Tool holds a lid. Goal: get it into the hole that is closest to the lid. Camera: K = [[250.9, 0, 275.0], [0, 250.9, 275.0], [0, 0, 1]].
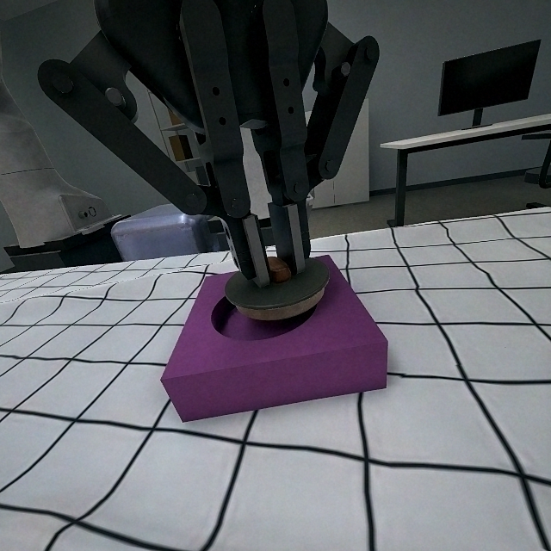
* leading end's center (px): (279, 293)
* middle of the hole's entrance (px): (263, 303)
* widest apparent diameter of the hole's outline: 108 px
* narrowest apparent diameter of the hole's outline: 58 px
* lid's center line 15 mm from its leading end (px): (274, 271)
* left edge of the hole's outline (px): (211, 315)
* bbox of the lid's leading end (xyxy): [236, 273, 324, 321]
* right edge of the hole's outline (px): (315, 292)
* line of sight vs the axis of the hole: 58°
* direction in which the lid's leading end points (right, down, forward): [0.18, 0.88, 0.43]
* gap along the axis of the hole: 1.1 mm

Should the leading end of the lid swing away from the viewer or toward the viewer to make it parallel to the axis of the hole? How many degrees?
0°

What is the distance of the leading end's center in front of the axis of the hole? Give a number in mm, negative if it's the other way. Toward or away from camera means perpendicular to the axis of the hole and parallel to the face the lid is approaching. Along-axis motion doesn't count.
-5.5
